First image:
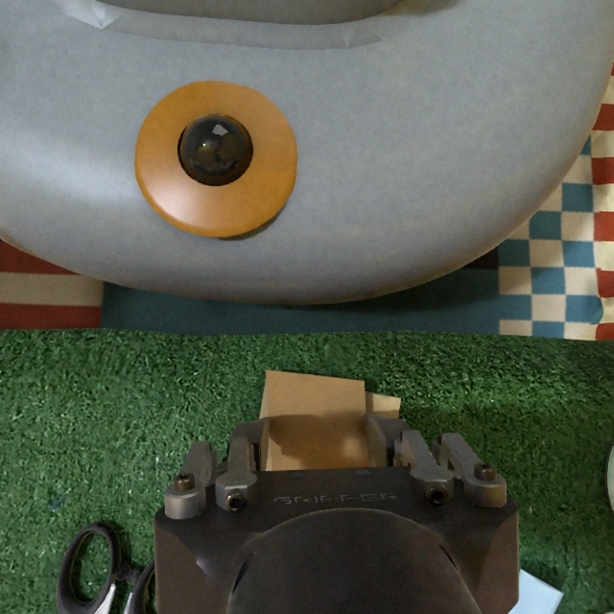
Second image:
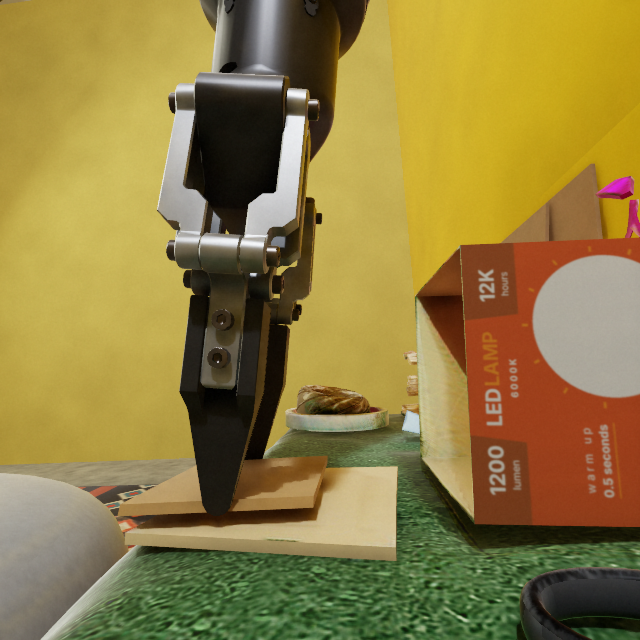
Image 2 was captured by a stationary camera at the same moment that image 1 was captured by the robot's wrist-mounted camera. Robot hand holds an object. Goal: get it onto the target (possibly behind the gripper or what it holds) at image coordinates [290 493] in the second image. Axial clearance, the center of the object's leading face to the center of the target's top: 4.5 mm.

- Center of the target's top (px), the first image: (323, 454)
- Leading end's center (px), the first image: (316, 425)
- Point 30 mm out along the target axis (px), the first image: (327, 471)
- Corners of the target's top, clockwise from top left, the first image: (266, 373), (402, 395), (381, 538), (241, 516)
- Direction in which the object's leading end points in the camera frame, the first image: [-0.02, 0.07, 1.00]
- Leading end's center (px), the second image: (242, 485)
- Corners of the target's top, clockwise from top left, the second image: (124, 534), (237, 467), (398, 466), (396, 545)
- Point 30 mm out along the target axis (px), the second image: (287, 406)
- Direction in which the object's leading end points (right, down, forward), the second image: [0.04, 0.99, -0.14]
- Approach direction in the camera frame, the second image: [0.05, 0.99, -0.14]
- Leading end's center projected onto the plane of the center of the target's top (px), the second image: (243, 499)
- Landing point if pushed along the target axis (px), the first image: (315, 423)
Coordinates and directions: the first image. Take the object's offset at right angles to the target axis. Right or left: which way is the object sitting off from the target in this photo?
left
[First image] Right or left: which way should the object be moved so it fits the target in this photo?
right
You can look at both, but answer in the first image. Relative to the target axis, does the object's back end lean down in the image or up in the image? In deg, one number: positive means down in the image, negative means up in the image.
1
